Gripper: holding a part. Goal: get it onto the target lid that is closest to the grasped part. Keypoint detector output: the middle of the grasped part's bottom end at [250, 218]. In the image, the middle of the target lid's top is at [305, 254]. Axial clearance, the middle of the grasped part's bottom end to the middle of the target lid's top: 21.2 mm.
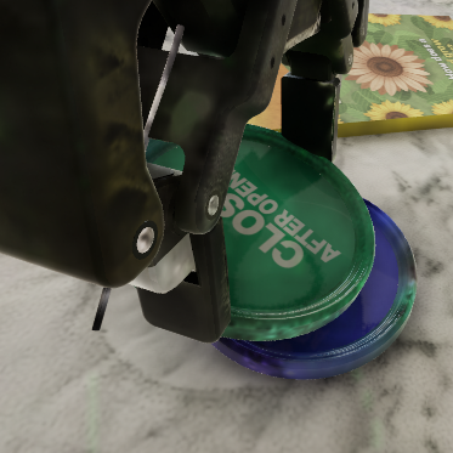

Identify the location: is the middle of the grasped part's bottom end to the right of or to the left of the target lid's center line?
left
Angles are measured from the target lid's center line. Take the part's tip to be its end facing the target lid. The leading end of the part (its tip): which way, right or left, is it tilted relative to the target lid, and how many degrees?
Left, 15°
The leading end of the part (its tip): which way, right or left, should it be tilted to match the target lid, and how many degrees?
Right, 15°
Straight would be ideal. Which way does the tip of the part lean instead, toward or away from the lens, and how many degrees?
Away from the lens, 2°
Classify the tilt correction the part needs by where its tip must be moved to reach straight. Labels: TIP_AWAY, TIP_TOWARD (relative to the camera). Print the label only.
TIP_TOWARD
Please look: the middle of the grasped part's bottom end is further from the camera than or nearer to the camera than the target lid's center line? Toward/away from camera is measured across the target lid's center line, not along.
nearer
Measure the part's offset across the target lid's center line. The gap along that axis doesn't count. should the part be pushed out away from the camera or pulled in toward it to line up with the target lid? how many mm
pushed out away from the camera, 3.3 mm
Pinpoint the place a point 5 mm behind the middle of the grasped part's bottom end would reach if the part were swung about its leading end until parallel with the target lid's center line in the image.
[251, 207]
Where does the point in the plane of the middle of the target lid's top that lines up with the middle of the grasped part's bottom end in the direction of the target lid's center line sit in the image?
[250, 259]
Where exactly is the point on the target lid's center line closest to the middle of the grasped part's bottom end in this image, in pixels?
[309, 213]
